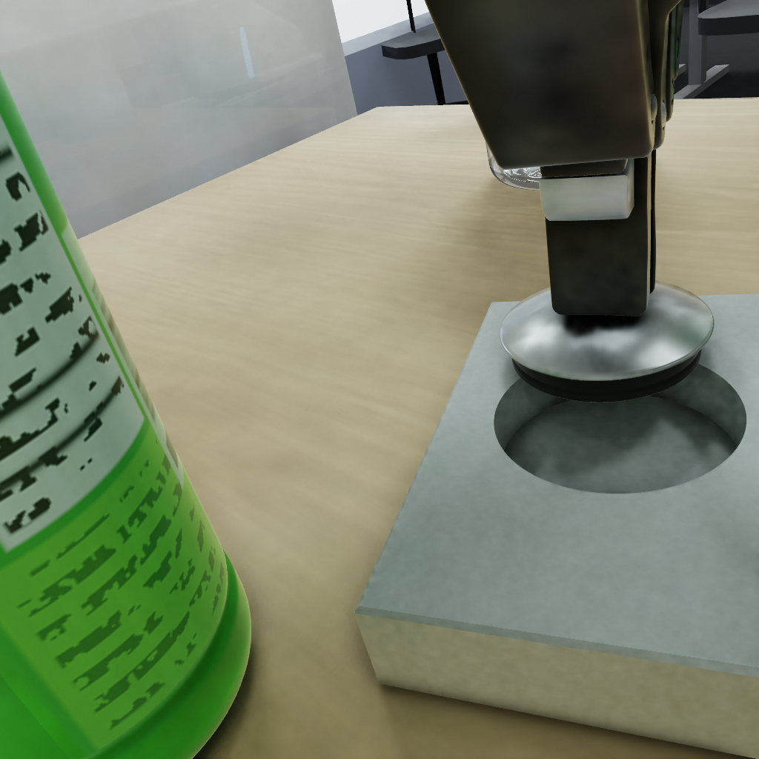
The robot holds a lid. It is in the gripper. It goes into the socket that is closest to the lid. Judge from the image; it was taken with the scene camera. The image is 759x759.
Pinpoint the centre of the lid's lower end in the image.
[602, 351]
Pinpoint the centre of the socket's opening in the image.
[613, 411]
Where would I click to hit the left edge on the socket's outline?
[494, 415]
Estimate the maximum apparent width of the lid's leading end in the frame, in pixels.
190 px
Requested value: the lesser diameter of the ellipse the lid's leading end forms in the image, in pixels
94 px
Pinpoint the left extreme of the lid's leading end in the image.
[512, 355]
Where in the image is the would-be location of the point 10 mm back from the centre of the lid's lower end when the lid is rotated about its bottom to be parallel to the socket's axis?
[600, 316]
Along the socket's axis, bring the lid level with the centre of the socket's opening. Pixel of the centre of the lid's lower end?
[603, 355]
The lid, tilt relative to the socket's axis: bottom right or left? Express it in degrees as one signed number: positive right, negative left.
-1
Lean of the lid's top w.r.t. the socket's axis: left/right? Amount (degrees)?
Right, 1°
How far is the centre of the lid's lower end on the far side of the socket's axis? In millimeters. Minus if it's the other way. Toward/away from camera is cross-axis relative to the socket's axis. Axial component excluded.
+24.1
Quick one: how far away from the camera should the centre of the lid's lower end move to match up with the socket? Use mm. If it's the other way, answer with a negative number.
-24.1
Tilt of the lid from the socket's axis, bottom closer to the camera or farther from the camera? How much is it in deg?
Closer, 1°
